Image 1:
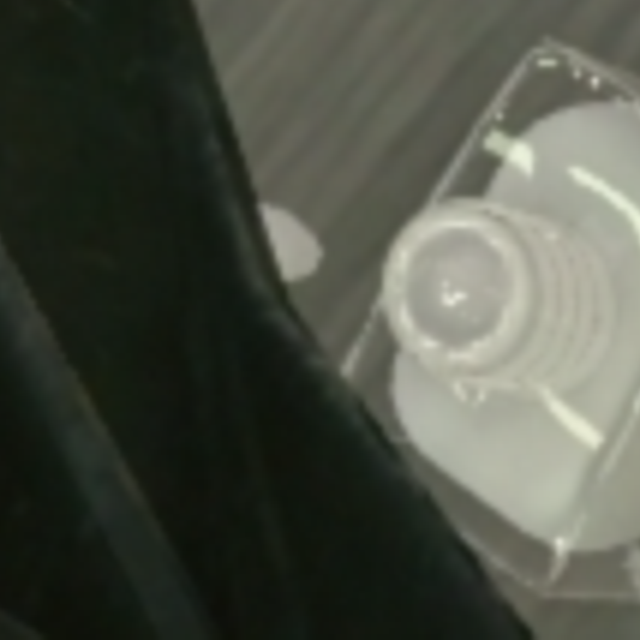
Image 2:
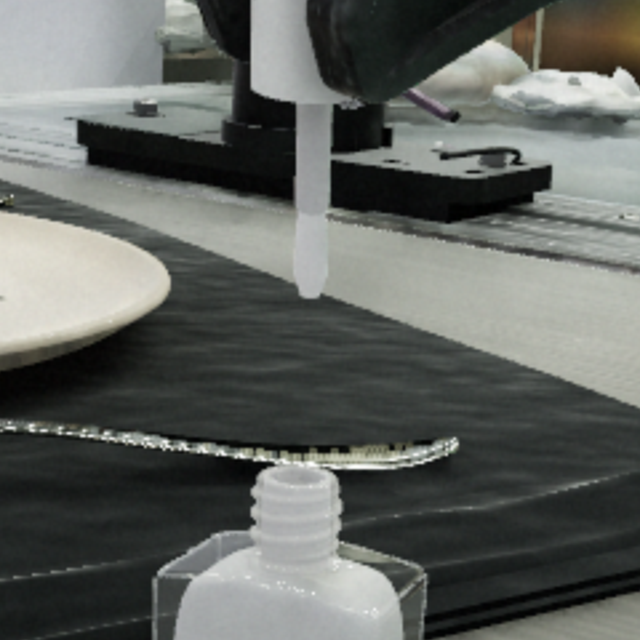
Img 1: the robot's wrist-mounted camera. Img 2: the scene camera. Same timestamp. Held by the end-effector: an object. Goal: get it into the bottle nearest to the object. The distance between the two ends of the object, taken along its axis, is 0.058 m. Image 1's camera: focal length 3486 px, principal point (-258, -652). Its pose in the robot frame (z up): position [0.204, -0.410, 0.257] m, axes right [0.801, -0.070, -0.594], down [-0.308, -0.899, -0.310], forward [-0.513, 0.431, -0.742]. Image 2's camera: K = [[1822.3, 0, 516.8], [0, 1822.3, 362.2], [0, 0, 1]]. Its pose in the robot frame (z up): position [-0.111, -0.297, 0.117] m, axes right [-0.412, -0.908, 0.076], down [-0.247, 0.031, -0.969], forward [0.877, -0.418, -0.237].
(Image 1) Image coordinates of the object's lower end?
(306, 255)
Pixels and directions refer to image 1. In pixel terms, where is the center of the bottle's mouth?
(452, 287)
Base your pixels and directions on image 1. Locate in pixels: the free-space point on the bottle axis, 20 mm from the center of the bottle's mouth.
(305, 250)
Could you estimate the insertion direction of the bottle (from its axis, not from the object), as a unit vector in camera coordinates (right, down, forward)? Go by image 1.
[0.59, 0.31, 0.74]
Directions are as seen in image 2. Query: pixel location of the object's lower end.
(310, 295)
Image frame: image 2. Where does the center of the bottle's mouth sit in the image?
(298, 475)
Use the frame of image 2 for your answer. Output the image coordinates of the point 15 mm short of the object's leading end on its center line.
(312, 183)
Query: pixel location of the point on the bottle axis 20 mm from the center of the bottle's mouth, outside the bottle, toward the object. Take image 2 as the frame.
(305, 327)
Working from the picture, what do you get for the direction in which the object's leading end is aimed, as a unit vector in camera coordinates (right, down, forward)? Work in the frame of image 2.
[-0.06, 0.93, 0.36]
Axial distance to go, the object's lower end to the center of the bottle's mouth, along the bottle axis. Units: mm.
24 mm
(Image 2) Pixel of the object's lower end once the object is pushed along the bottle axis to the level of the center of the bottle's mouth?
(301, 470)
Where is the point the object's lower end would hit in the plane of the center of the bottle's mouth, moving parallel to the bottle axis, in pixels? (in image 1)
(481, 298)
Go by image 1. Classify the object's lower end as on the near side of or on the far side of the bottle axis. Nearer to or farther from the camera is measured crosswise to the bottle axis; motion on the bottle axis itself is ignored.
near side
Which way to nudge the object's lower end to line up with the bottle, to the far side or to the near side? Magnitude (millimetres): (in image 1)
2 mm to the far side
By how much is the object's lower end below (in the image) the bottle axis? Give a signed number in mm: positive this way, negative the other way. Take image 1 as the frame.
0
